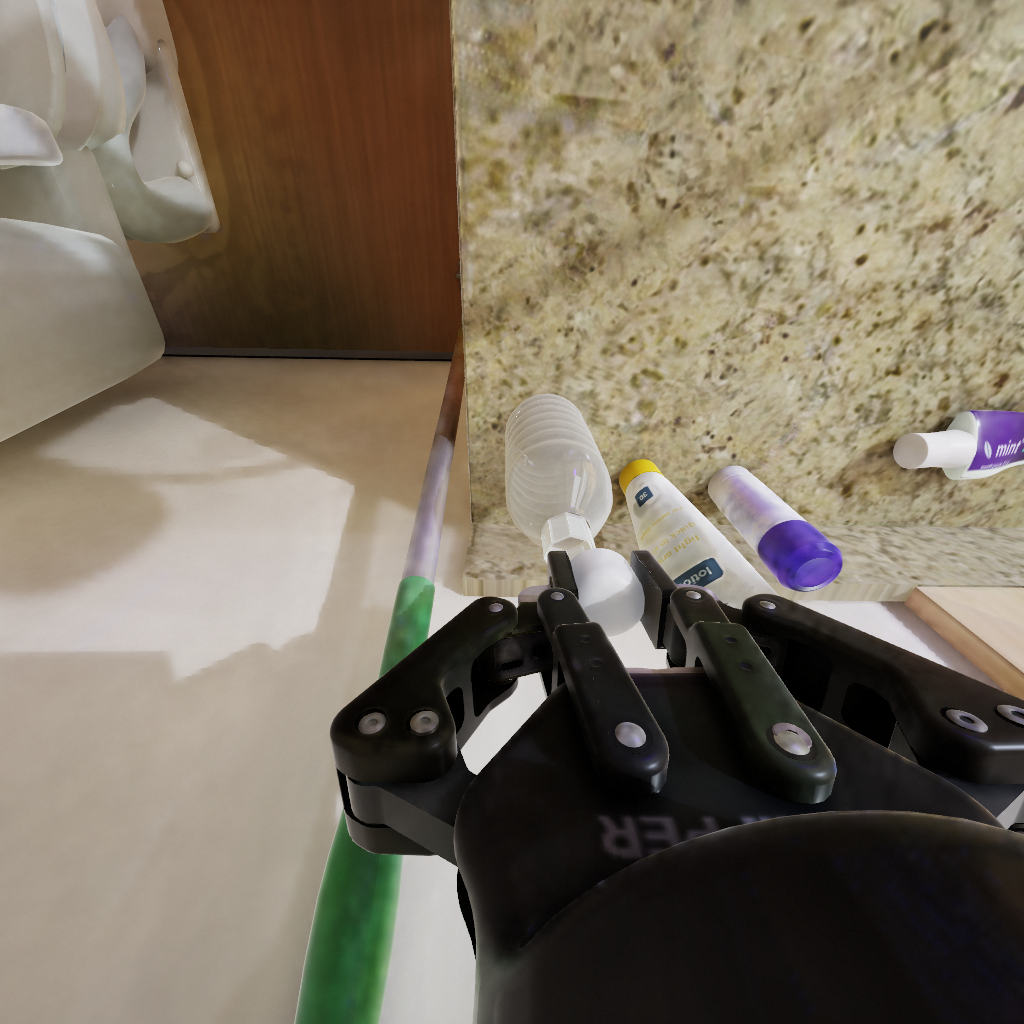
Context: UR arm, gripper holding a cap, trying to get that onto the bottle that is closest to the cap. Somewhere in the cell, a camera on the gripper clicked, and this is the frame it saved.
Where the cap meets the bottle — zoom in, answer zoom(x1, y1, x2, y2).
zoom(520, 510, 670, 660)
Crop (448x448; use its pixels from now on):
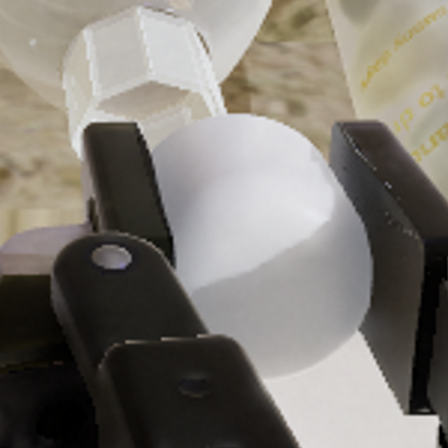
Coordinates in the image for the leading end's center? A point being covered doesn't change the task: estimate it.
(231, 211)
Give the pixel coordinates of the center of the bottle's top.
(151, 138)
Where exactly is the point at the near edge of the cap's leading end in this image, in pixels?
(207, 115)
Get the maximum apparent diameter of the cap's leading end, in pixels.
213
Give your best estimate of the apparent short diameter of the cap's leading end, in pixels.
192
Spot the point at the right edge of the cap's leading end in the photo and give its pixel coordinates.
(336, 187)
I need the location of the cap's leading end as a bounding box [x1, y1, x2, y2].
[125, 112, 337, 306]
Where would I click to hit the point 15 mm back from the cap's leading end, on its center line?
(253, 262)
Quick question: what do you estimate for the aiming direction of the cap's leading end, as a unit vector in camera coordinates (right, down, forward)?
[0.01, -0.26, 0.97]
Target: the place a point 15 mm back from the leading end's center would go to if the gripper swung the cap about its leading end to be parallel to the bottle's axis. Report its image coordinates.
(252, 290)
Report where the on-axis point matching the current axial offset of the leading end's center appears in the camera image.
(165, 207)
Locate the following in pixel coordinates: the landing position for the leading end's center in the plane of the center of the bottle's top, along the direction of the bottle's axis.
(212, 142)
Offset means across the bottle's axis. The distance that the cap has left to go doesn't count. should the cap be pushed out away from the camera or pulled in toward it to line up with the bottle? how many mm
pulled in toward the camera, 3 mm
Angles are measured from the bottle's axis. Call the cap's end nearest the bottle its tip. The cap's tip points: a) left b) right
a
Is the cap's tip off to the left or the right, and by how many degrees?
The left, 3°
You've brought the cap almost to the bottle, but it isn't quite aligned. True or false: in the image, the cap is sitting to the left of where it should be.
False
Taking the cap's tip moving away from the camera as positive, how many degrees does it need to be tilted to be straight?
-15°
